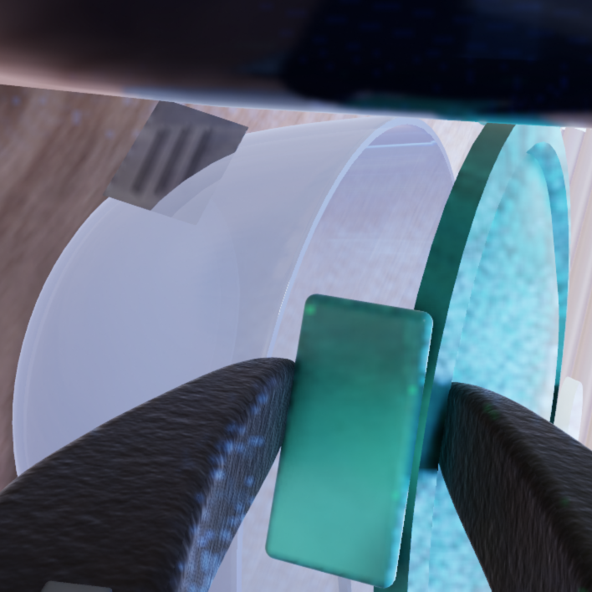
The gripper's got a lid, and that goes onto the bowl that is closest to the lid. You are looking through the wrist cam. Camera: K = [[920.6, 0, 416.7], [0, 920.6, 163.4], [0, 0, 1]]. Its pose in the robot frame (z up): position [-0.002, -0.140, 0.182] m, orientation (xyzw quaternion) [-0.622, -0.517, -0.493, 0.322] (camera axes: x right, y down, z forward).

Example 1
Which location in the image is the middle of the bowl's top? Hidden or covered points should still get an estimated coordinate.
(381, 403)
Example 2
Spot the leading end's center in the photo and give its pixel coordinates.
(415, 390)
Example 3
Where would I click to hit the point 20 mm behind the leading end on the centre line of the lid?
(495, 406)
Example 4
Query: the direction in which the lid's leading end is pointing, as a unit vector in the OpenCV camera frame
[-0.94, -0.11, 0.32]
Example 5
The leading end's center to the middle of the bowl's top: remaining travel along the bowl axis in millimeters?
6.1 mm
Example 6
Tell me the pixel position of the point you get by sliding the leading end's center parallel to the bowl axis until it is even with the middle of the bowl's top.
(392, 386)
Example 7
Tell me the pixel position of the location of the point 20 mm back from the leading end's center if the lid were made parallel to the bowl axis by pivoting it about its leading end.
(495, 406)
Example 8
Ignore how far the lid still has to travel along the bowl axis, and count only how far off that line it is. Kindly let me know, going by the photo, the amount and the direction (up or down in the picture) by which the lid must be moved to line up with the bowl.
Down, 4.5 mm
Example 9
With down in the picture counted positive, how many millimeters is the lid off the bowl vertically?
-4.5 mm
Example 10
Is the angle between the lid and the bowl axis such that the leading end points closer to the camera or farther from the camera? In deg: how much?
1 degree farther
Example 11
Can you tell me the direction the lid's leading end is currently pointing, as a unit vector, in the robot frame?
[0.01, 0.01, -1.00]
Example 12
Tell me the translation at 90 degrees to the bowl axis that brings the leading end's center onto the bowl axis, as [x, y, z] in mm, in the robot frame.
[0.9, -7.1, 0.0]
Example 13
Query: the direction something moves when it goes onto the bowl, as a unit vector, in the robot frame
[0.00, 0.00, -1.00]
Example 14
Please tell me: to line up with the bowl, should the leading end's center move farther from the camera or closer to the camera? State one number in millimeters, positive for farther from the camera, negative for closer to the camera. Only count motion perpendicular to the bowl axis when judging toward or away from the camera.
-5.6
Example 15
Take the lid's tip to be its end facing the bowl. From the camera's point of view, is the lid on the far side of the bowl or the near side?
The far side
